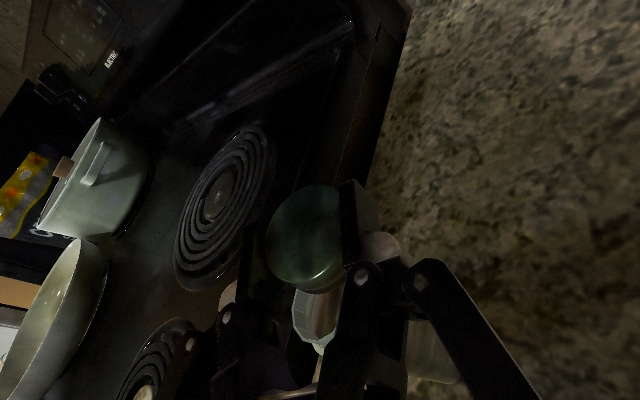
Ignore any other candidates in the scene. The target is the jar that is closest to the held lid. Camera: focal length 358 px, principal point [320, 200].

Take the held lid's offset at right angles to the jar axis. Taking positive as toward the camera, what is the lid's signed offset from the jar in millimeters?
+9.0 mm

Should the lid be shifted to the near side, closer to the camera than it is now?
No

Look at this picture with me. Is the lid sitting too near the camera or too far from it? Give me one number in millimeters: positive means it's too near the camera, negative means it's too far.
+9.0 mm

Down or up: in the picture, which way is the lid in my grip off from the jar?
up

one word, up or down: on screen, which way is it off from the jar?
up

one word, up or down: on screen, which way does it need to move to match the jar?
down

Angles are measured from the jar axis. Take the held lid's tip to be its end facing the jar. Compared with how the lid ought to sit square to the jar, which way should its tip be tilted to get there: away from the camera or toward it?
Toward it

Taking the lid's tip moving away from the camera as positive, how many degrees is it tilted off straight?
11°
